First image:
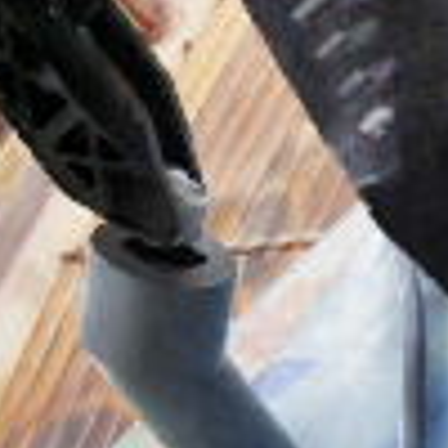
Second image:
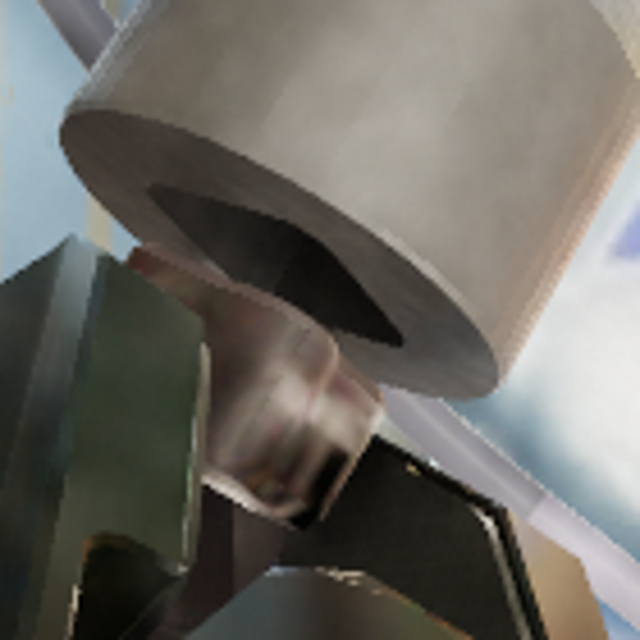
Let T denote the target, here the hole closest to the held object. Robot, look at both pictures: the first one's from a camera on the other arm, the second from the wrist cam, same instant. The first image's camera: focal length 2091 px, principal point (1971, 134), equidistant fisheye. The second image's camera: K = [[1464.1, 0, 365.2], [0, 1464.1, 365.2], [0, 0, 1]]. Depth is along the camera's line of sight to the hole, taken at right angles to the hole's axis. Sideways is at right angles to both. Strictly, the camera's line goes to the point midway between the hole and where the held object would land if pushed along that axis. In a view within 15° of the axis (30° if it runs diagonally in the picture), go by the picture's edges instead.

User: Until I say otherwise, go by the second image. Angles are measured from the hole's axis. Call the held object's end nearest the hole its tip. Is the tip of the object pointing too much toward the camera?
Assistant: Yes
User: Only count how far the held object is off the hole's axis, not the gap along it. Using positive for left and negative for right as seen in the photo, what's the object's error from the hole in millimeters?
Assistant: -1.5 mm
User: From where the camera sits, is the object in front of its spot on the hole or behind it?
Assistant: in front
